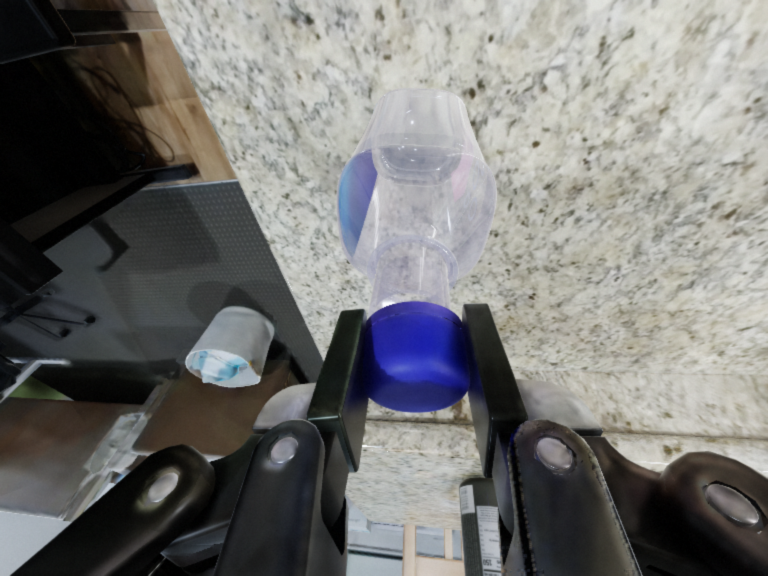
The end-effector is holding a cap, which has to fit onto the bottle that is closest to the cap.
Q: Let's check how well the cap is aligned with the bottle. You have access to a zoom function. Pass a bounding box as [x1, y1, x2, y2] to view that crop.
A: [310, 270, 490, 450]
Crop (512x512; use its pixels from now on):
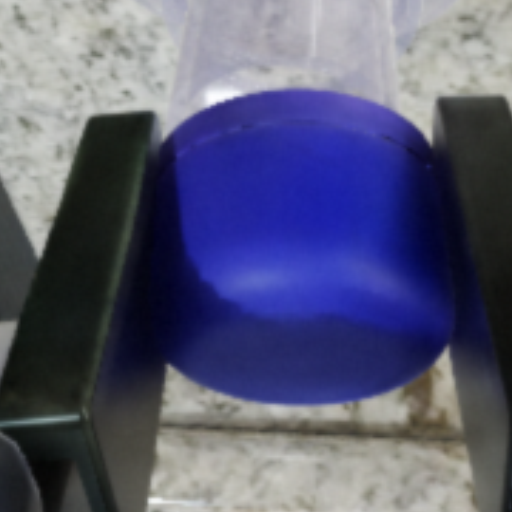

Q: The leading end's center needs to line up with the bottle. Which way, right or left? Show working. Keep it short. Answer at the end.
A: Leading end at (293, 176), bottle at (282, 137)
Gap along the axis ≈ 1.5 mm
Pushed straight on, it lands at (293, 166)
Its miss has a component of 12.5 px right
Scale that way ≈ 9.24 px/mm
Offset = 12.5 / 9.24 = 1.4 mm
Answer: Left

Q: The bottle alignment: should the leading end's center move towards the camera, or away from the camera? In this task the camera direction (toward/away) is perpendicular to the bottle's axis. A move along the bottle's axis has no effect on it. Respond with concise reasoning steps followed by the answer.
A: Leading end at (293, 176), bottle at (282, 137)
Gap along the axis ≈ 1.5 mm
Pushed straight on, it lands at (293, 166)
Its miss has a component of 27.9 px away from the camera
Scale that way ≈ 5.93 px/mm
Offset = 27.9 / 5.93 = 4.7 mm
Answer: Towards

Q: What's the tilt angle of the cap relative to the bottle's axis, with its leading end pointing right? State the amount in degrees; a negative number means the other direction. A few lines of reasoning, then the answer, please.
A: Leading end at (293, 176)
20 mm back along its center line: (299, 357)
If it were straight, that would be at (286, 349)
The difference has a component of 13.5 px right
At about 10.89 px/mm, that's 13.5 / 10.89 = 1.2 mm
Its rear end leans asin(1.2 / 20) = 3° that way, so its leading end points left
Answer: -3

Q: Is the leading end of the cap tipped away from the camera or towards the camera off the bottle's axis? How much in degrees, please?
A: 4° towards

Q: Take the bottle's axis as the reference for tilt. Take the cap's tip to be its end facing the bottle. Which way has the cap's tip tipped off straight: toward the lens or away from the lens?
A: Toward the lens, by 4°.
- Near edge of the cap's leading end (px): (298, 86)
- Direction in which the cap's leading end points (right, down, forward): [0.04, -0.74, 0.67]
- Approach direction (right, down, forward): [0.10, -0.68, 0.72]
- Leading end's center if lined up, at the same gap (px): (281, 148)
